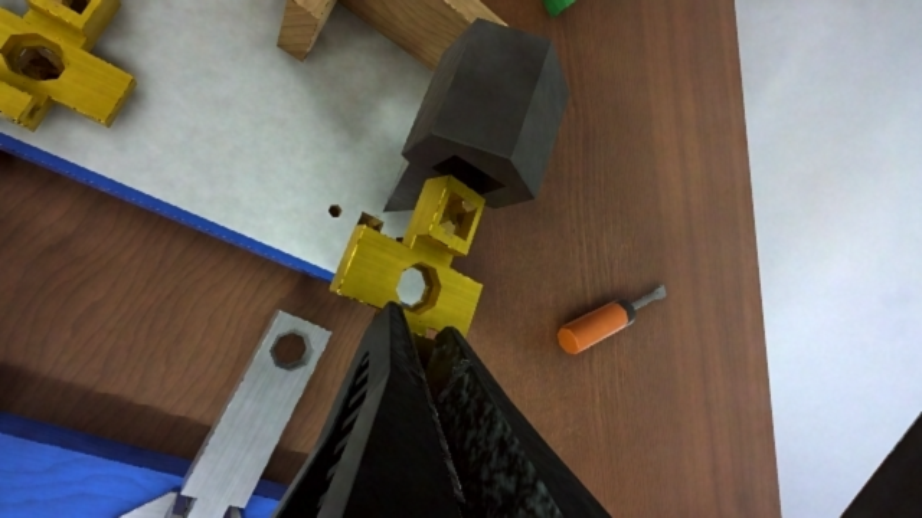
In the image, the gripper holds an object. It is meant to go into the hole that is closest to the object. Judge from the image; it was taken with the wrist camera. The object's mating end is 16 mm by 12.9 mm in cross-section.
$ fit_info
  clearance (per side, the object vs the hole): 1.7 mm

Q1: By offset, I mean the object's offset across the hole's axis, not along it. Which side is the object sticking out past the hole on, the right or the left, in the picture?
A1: left

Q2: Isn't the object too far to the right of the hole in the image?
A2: No

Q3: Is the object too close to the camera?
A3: No.

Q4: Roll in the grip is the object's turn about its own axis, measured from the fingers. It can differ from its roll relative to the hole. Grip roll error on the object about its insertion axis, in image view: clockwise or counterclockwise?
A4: clockwise

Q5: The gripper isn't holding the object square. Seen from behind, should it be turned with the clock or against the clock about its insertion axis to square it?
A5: It should be turned against the clock.

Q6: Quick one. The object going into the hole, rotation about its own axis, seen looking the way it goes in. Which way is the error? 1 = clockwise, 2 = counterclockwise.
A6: 1

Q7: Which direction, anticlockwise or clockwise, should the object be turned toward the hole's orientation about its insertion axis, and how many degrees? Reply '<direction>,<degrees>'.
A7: anticlockwise,10.1

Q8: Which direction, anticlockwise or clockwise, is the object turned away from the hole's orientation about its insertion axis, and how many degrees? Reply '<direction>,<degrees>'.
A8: clockwise,10.1
